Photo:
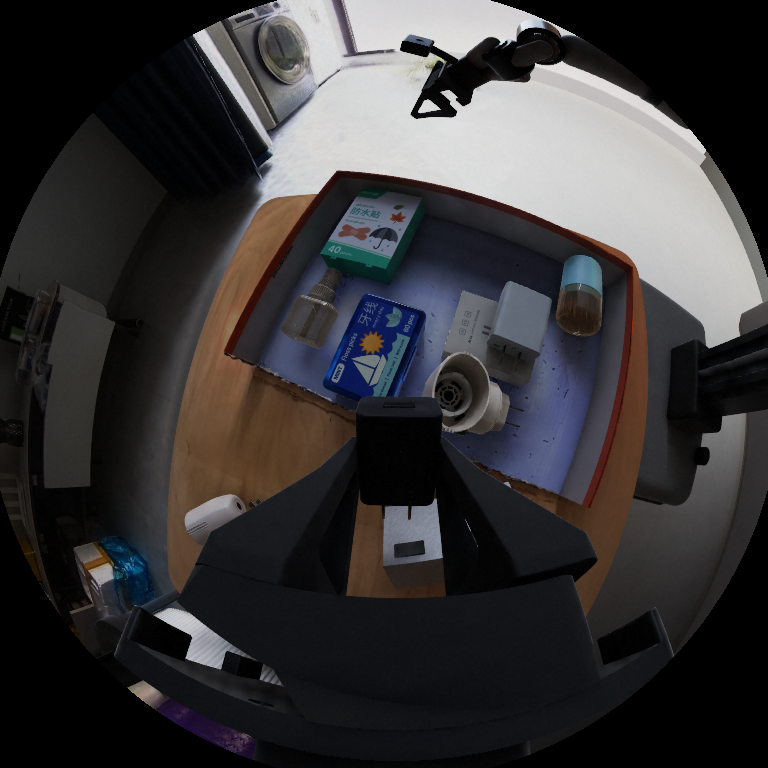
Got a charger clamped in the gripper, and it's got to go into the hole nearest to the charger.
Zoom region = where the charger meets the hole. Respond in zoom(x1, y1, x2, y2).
zoom(280, 400, 470, 590)
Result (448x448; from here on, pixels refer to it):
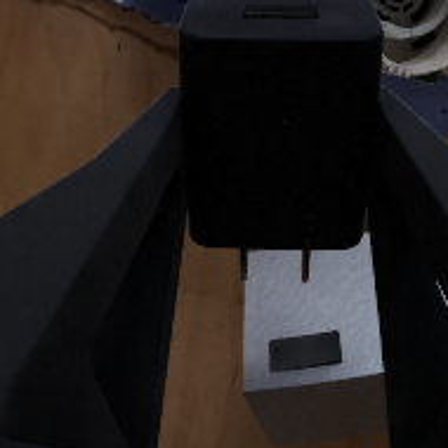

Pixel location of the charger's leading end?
(274, 273)

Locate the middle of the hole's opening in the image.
(304, 351)

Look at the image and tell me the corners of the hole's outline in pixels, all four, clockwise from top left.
(268, 339), (339, 329), (342, 363), (269, 373)

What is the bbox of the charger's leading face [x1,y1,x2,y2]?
[240, 262, 308, 283]

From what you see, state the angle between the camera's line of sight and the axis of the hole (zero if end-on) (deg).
32

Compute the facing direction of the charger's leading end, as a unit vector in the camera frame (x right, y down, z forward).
[0.00, 0.95, 0.31]

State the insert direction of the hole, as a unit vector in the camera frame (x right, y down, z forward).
[0.23, 0.89, 0.39]

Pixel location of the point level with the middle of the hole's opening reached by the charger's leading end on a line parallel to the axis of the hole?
(303, 357)

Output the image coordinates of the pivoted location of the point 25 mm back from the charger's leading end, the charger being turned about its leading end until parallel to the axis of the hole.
(247, 192)

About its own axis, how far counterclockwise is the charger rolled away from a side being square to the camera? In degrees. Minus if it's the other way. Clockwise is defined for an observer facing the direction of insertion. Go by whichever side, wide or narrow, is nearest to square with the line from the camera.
0

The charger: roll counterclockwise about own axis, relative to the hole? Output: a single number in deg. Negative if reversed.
-2

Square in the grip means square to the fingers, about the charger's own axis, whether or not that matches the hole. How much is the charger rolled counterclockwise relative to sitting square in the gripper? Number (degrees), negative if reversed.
-1

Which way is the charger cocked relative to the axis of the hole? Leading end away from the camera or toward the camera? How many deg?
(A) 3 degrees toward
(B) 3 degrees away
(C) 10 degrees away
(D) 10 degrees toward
A

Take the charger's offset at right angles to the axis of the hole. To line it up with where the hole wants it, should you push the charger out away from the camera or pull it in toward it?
Push out

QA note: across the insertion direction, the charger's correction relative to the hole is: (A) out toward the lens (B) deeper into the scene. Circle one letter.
B

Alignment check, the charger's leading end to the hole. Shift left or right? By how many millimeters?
0.7 mm right

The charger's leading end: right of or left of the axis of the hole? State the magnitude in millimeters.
0.7 mm left

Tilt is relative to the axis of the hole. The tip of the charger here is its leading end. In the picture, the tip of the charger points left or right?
left
